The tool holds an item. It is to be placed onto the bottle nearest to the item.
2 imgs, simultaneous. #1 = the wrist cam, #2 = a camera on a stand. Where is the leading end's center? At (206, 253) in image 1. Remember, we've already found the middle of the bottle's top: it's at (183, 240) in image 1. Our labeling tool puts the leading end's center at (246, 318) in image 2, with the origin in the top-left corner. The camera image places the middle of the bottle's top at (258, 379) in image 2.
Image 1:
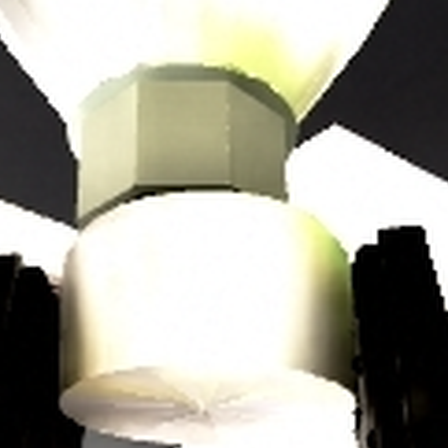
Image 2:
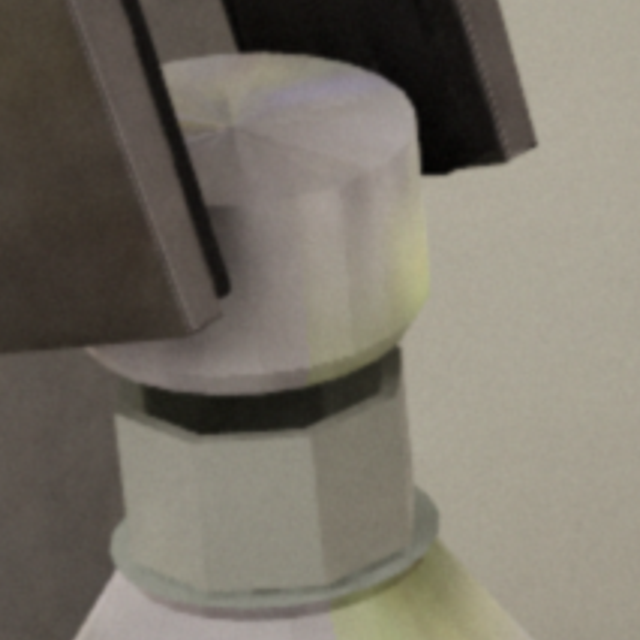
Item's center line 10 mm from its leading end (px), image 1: (206, 345)
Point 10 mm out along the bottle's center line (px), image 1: (183, 325)
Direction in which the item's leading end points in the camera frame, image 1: [0.01, -0.92, 0.40]
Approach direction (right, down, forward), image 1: [0.01, -0.89, 0.45]
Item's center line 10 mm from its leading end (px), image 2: (238, 202)
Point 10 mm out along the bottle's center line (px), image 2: (245, 261)
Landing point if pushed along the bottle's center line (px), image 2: (250, 358)
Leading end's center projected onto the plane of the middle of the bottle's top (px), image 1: (205, 223)
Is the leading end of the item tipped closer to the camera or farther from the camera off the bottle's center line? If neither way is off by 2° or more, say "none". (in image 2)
Farther
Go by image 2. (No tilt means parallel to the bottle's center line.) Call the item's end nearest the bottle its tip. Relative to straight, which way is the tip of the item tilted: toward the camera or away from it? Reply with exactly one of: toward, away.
away
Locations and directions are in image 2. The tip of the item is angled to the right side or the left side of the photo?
It is angled to the left side.
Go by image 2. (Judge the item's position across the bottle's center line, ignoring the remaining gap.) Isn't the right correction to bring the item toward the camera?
Yes
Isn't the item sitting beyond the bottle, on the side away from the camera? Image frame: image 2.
Yes
